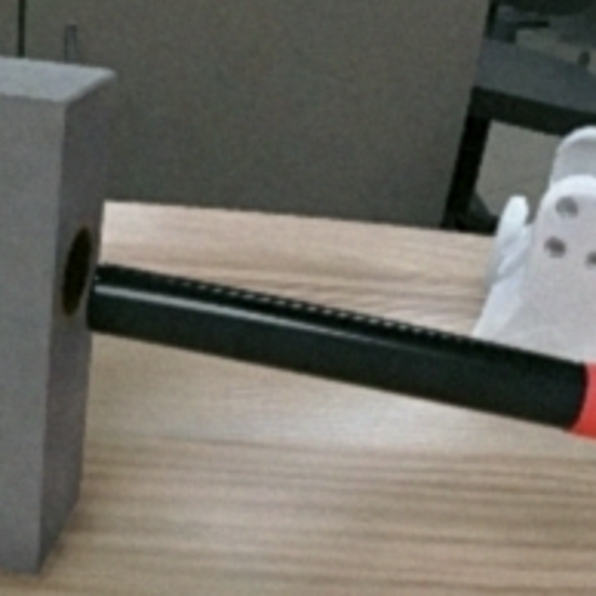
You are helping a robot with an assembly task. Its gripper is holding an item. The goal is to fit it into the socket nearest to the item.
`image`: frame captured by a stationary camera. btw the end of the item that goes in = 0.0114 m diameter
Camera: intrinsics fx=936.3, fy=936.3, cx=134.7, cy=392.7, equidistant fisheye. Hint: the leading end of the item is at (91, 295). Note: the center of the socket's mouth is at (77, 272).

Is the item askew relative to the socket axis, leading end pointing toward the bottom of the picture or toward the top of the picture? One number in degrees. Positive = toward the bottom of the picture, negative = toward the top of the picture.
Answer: 0

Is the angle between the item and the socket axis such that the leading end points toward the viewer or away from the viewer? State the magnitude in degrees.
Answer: toward, 5°

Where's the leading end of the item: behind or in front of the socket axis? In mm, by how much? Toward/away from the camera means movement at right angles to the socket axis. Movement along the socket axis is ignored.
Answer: behind, 2.0 mm
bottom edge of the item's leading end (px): (84, 331)
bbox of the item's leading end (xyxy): [82, 260, 99, 331]
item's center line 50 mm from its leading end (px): (402, 360)
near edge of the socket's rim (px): (65, 269)
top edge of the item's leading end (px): (97, 260)
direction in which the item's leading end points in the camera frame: [-0.98, -0.20, 0.08]
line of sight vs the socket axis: 75°
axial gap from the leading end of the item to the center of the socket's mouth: 2.4 mm
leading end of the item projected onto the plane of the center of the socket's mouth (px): (76, 293)
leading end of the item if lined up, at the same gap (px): (92, 274)
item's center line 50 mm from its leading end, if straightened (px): (406, 361)
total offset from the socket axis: 3.8 mm
